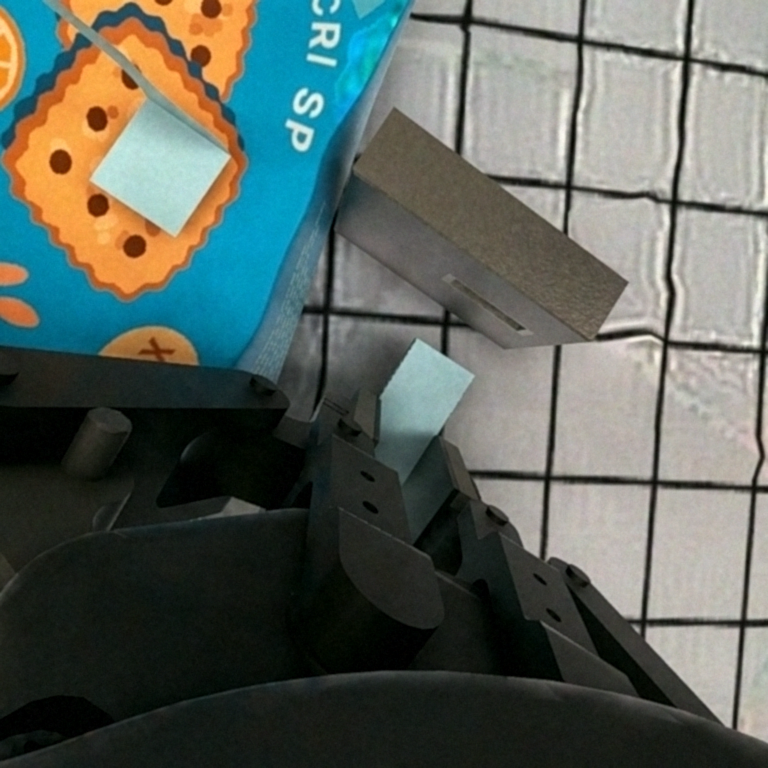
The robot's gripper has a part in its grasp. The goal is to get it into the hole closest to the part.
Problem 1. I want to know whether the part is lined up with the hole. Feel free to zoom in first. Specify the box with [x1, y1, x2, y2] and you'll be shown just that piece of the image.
[280, 210, 600, 530]
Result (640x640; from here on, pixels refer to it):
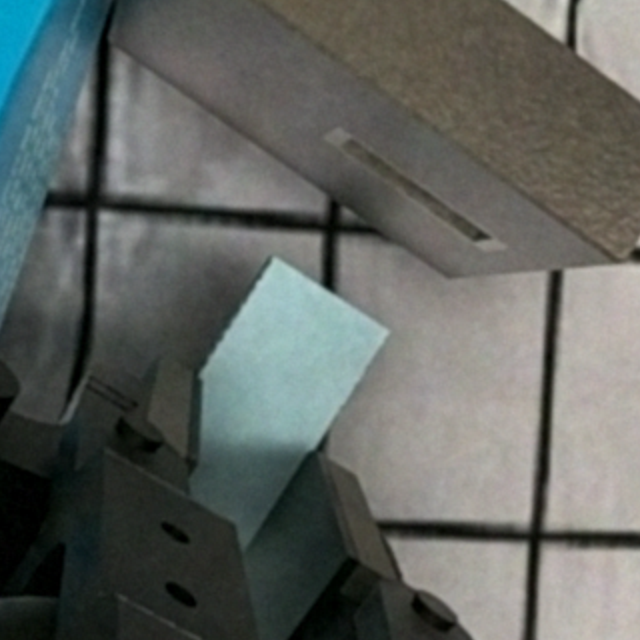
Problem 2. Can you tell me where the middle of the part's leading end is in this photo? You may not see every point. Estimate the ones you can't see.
(330, 293)
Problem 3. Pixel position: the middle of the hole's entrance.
(414, 191)
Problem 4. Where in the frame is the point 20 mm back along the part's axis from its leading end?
(251, 417)
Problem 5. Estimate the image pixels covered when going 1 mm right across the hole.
7.6
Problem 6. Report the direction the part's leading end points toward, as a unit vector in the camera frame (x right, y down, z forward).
[0.53, -0.84, -0.04]
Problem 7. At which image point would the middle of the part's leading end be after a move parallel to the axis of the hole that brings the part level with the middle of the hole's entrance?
(395, 192)
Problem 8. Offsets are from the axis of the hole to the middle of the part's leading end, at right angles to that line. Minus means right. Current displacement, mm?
2 mm
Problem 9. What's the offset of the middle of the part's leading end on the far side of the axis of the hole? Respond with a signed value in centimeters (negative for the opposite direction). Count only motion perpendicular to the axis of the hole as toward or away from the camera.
0.5
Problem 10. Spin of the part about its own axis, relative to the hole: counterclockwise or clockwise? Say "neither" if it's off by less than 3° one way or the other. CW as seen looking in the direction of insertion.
neither
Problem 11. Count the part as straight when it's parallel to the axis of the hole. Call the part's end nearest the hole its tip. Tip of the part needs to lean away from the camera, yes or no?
Yes
